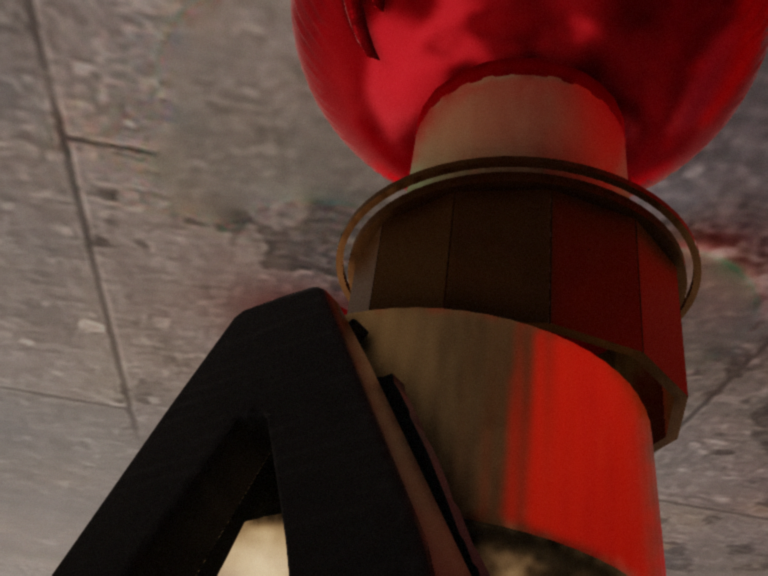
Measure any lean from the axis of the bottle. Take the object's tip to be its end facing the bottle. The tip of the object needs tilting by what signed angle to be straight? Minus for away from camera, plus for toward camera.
+5°
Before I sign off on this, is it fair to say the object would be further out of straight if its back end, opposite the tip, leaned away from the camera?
No
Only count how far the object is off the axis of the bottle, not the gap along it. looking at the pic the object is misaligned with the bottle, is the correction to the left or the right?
to the right
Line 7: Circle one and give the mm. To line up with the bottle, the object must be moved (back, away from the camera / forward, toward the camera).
Back, away from the camera, 0.9 mm
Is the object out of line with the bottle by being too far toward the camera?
Yes
